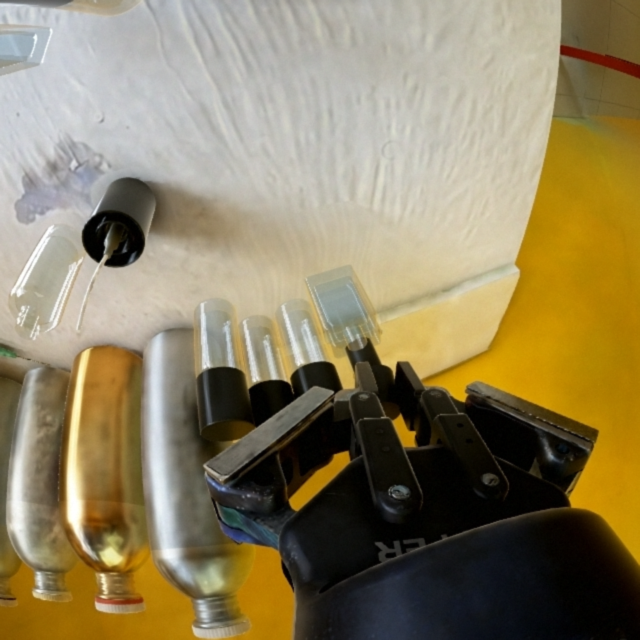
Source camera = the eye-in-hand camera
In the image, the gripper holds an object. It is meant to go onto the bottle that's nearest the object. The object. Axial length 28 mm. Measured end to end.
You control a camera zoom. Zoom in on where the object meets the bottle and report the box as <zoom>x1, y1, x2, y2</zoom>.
<zoom>330, 320, 440, 430</zoom>
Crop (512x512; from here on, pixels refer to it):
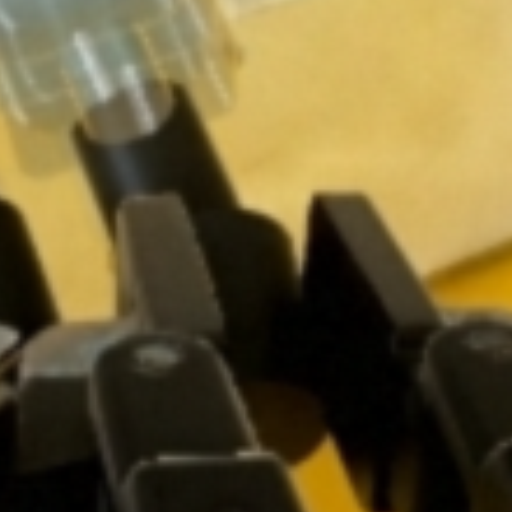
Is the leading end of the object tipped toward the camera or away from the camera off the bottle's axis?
away
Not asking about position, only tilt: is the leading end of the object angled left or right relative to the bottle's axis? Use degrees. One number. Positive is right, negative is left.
10
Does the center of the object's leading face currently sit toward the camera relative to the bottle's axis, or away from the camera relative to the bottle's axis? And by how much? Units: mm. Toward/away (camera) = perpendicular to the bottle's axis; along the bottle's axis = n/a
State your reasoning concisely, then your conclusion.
Leading end at (220, 262), bottle at (130, 115)
Gap along the axis ≈ 23.3 mm
Pushed straight on, it lands at (157, 118)
Its miss has a component of 13.0 px away from the camera
Scale that way ≈ 3.85 px/mm
Offset = 13.0 / 3.85 = 3.4 mm
Final answer: away, 3.4 mm
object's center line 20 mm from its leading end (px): (242, 384)
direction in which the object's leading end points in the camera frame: [0.00, -0.58, 0.81]
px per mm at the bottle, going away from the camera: 3.9
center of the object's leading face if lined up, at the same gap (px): (193, 262)
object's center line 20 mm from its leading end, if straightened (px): (279, 400)
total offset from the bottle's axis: 4.6 mm
